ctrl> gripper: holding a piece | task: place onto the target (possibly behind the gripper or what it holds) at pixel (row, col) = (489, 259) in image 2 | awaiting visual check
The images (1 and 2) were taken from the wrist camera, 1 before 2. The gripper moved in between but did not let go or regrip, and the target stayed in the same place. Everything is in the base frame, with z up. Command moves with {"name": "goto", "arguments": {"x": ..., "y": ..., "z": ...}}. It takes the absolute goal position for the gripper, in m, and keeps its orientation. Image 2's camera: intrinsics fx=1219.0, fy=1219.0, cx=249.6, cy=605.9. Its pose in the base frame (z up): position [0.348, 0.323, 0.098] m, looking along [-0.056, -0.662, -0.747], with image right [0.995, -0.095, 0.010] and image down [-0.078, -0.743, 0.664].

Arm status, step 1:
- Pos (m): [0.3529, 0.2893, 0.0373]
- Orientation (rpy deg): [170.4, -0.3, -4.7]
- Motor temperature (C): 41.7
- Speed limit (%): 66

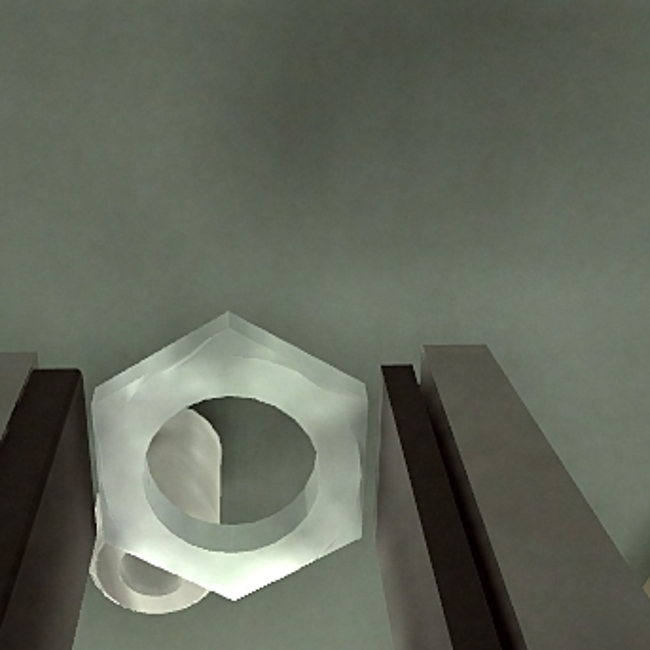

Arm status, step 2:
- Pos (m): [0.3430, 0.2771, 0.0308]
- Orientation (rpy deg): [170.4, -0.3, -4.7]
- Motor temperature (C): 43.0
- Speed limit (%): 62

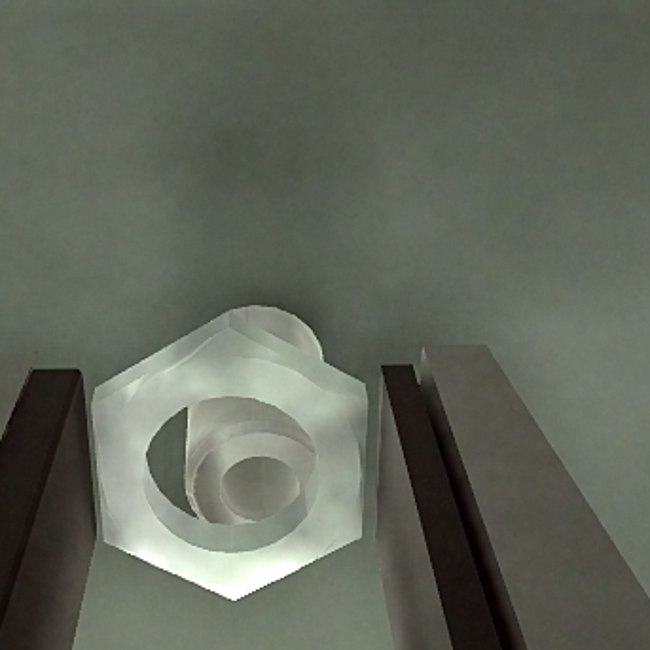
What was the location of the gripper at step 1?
[0.3529, 0.2893, 0.0373]
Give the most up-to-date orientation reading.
[170.4, -0.3, -4.7]
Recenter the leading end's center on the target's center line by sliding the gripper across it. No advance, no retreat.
{"name": "goto", "arguments": {"x": 0.3443, "y": 0.2705, "z": 0.0308}}
